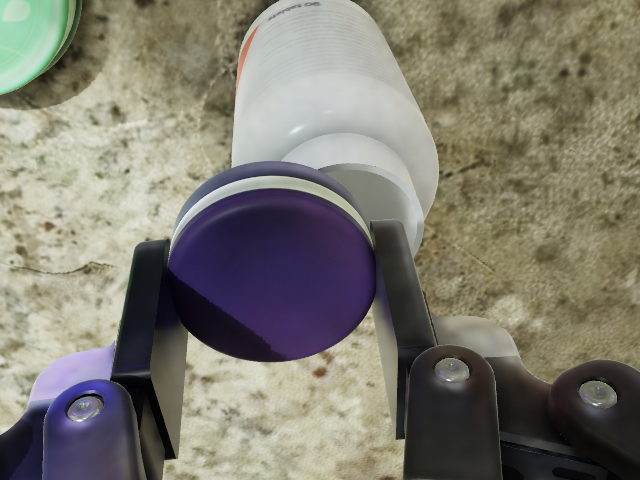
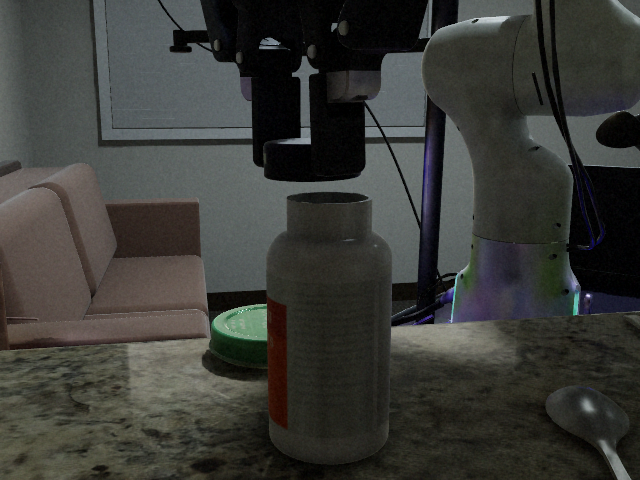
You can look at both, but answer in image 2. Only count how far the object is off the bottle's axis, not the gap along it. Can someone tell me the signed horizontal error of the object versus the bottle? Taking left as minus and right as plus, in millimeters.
-6.8 mm
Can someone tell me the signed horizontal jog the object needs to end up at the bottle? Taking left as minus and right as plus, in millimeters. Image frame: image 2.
+6.8 mm
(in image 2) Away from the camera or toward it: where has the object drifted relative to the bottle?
Away from it
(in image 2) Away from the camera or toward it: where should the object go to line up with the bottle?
Toward it
